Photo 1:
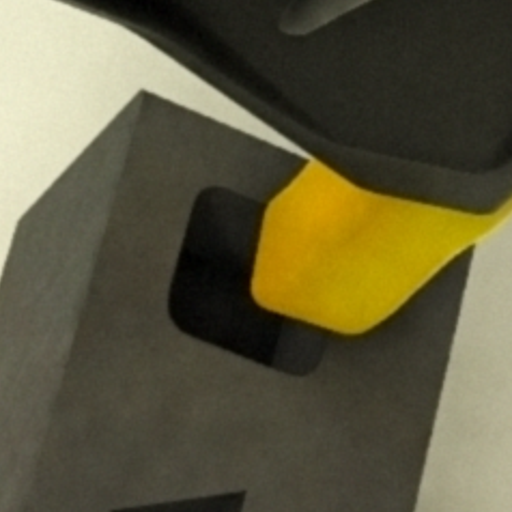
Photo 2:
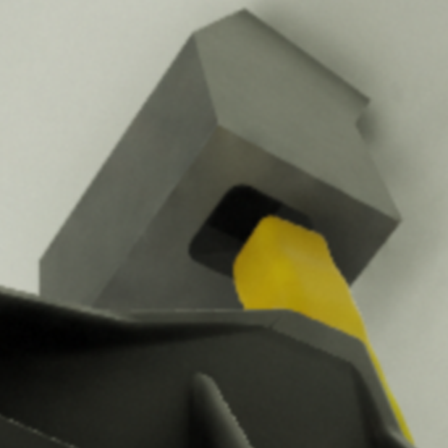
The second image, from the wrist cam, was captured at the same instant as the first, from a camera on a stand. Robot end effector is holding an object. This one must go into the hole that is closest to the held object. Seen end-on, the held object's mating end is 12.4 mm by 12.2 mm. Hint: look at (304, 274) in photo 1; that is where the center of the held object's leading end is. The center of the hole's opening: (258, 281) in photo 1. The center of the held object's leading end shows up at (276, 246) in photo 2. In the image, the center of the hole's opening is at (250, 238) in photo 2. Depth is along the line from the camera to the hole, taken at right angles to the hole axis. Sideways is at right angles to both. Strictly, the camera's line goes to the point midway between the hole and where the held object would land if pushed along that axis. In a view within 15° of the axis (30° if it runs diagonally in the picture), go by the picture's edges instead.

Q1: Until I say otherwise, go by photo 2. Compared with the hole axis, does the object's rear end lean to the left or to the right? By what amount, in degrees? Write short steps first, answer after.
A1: Leading end at (276, 246)
10 mm back along its center line: (289, 282)
If it were straight, that would be at (288, 281)
The difference has a component of 1.1 px to the right
At about 6.76 px/mm, that's 1.1 / 6.76 = 0.2 mm
Its rear end leans asin(0.2 / 10) = 1° that way, so its leading end points to the left
=> Right, 1°
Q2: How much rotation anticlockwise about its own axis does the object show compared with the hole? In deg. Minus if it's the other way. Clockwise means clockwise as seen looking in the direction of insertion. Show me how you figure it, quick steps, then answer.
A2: Across its leading end, its midline runs from (260, 272) to (293, 219)
Matched to the hole, that would run from (258, 271) to (295, 220)
So it's rolled about 5° anticlockwise
=> 5
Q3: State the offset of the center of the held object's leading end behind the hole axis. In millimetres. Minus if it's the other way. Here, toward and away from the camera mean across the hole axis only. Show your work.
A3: Photo 2: leading end at (276, 246), hole at (250, 238)
Photo 1: leading end at (304, 274), hole at (258, 281)
Let g be the gap along the axis, d the offset away from photo 2's camera, and s the offset to the right in photo 2
s ≈ 3.5 mm
In photo 2 it looks 2.3 mm out along the axis: 0.55 g + 0.84 d - 0.01 s = 2.3
In photo 1 it looks 2.3 mm across the axis (down is positive): 0.98 d + 0.19 s = 2.3
Solving: g = 1.7 mm, d = 1.7 mm
=> 1.7
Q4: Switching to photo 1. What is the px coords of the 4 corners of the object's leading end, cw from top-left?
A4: (258, 205), (365, 241), (350, 344), (241, 308)
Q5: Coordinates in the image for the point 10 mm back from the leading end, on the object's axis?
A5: (352, 236)
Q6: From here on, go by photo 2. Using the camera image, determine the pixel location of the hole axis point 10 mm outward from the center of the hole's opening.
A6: (260, 273)
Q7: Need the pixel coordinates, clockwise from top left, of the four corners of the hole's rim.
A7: (236, 178), (320, 221), (264, 294), (181, 254)
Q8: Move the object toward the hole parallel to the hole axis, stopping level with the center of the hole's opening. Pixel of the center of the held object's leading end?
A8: (274, 240)
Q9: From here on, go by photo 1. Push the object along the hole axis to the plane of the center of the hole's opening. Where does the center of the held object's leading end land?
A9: (296, 281)
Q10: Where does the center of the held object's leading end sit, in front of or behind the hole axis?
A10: Behind
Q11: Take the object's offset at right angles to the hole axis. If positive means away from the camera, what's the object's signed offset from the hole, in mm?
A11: +3.2 mm
